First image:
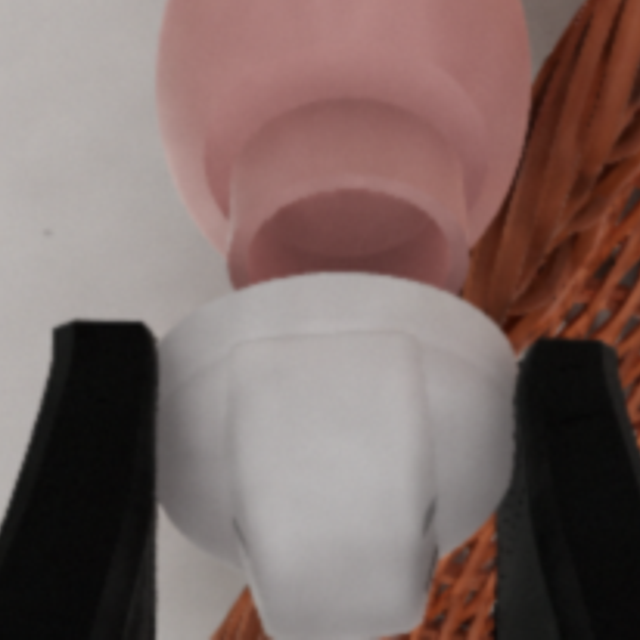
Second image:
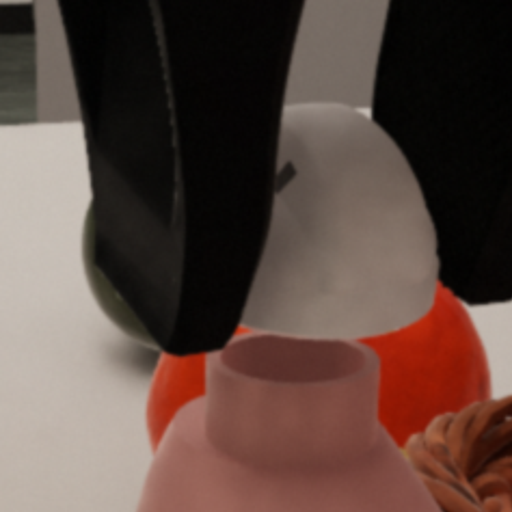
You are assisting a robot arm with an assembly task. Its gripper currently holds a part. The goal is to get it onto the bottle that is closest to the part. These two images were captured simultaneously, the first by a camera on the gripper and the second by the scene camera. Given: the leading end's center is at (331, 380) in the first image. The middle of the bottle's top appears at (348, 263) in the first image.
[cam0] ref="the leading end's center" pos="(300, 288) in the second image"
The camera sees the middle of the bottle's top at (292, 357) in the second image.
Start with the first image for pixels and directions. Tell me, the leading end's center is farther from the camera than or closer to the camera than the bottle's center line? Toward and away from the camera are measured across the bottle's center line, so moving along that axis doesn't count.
Farther
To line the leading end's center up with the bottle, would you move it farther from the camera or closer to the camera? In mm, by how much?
3.4 mm closer
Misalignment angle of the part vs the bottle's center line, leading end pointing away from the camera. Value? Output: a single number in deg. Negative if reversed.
-6
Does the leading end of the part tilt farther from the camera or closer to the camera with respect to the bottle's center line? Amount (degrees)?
6° closer
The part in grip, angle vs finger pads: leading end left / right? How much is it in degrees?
2° left
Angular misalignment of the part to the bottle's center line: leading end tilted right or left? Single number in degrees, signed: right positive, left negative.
-1
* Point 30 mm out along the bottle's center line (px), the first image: (355, 588)
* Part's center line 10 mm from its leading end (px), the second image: (310, 199)
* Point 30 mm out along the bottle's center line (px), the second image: (300, 84)
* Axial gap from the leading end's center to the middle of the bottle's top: 9.0 mm
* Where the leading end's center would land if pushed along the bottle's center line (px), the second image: (297, 368)
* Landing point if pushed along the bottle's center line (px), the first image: (330, 294)
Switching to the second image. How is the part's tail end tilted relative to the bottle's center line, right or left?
Right
